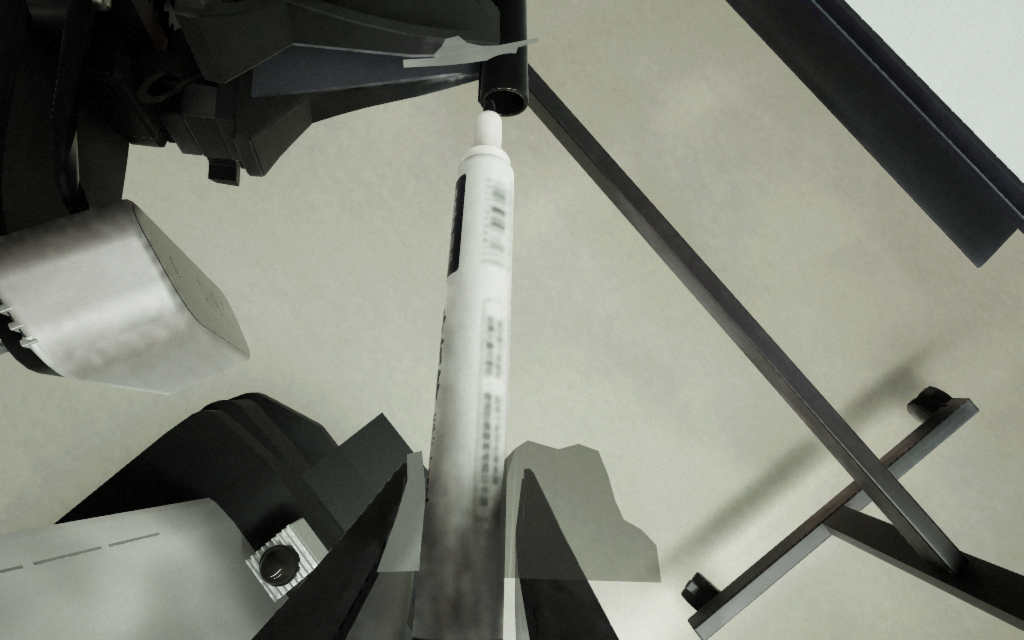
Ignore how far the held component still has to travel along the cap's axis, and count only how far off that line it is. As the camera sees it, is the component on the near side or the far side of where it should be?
the near side
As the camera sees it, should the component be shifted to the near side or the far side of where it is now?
the far side
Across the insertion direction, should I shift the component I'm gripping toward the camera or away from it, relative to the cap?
I should shift it away from the camera.
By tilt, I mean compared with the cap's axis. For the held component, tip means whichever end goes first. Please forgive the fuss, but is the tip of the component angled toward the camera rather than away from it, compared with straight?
No
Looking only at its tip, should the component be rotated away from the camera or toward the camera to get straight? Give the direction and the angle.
Toward the camera, 15°
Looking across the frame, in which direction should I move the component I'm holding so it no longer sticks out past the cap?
To the right.
